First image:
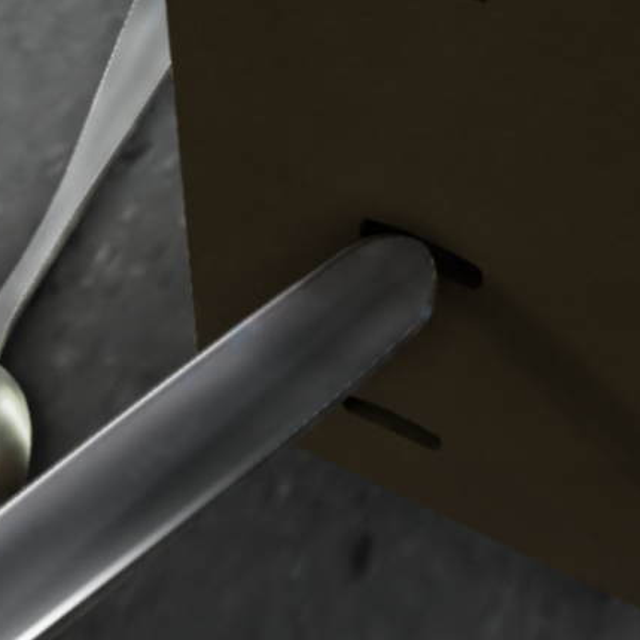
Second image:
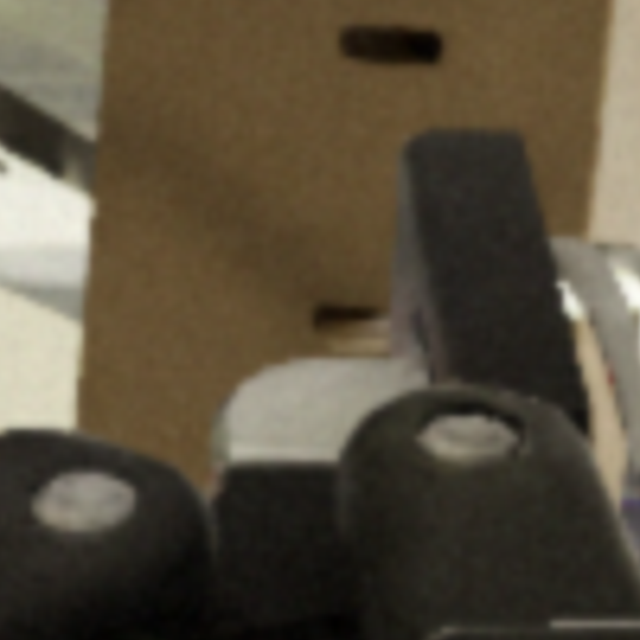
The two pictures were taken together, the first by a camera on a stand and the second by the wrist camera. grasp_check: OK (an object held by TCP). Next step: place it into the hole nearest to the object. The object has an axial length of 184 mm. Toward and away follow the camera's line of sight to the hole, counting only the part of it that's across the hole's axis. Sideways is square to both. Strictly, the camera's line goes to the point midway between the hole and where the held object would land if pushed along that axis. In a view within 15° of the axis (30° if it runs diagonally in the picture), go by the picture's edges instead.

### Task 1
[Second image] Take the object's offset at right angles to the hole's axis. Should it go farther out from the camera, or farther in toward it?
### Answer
Farther in toward the camera, 1.6 mm.

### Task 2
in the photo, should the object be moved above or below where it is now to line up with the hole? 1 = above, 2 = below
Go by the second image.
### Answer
1

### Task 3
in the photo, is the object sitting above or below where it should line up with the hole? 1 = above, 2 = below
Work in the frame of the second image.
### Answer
2

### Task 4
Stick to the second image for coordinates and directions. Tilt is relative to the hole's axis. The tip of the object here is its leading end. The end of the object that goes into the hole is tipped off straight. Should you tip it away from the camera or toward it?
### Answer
toward

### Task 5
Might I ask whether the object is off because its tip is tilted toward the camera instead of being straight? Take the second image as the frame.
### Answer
No

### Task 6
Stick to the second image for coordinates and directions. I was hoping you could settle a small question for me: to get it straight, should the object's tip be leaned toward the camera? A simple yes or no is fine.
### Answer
Yes
